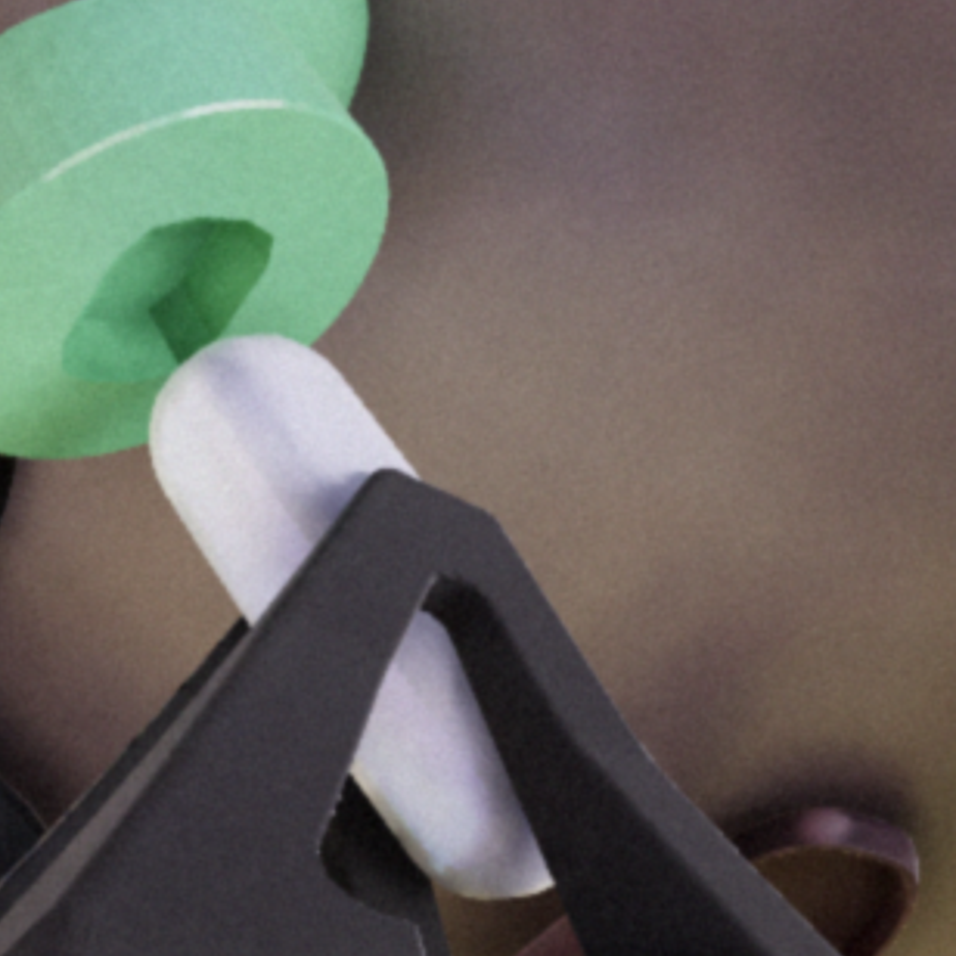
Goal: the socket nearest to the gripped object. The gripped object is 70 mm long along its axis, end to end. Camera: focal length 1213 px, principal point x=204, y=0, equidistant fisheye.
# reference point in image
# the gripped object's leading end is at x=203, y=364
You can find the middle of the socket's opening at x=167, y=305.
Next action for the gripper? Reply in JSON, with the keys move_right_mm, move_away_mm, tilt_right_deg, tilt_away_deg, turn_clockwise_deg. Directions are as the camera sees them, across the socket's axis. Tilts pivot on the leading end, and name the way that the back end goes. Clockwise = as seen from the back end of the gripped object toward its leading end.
{"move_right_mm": -0.2, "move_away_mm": -2.3, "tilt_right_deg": -4, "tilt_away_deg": -4, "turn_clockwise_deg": 0}
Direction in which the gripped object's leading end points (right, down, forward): [-0.50, -0.58, 0.64]
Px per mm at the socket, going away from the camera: 4.6
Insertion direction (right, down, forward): [-0.43, -0.57, 0.70]
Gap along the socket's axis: 8.1 mm
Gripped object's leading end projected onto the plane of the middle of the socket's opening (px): x=174, y=313
